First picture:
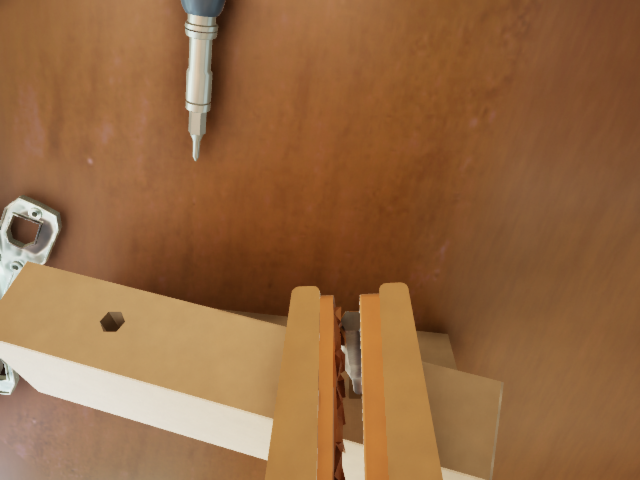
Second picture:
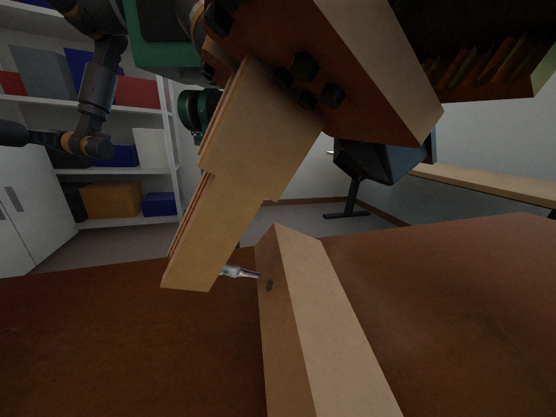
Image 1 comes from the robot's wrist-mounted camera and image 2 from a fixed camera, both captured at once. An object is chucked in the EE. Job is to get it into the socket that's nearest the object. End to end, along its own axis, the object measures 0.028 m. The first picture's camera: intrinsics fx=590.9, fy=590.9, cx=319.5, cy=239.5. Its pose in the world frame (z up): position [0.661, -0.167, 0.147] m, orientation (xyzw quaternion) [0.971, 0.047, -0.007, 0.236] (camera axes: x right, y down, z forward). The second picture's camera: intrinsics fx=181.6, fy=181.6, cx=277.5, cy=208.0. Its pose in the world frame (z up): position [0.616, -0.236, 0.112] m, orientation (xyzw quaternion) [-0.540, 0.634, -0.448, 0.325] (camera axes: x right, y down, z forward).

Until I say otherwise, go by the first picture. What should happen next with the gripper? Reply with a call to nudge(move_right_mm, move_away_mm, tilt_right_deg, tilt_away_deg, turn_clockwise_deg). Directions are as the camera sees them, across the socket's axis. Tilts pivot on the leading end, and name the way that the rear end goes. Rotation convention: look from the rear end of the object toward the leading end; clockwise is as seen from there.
nudge(-0.6, 2.9, 4, 0, 0)
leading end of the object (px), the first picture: [359, 389]
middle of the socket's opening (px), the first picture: [356, 387]
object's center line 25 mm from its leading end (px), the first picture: [353, 330]
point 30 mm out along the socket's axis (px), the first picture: [359, 317]
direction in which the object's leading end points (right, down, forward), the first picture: [0.09, 0.59, 0.80]
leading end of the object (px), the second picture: [260, 275]
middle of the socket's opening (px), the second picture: [269, 284]
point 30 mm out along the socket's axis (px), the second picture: [196, 268]
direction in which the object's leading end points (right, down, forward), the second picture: [0.80, 0.34, 0.50]
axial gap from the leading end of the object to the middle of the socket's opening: 6.0 mm
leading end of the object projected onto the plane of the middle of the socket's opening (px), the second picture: [272, 278]
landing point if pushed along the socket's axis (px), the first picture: [358, 400]
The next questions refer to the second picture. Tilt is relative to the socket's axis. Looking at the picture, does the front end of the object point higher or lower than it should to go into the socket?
higher
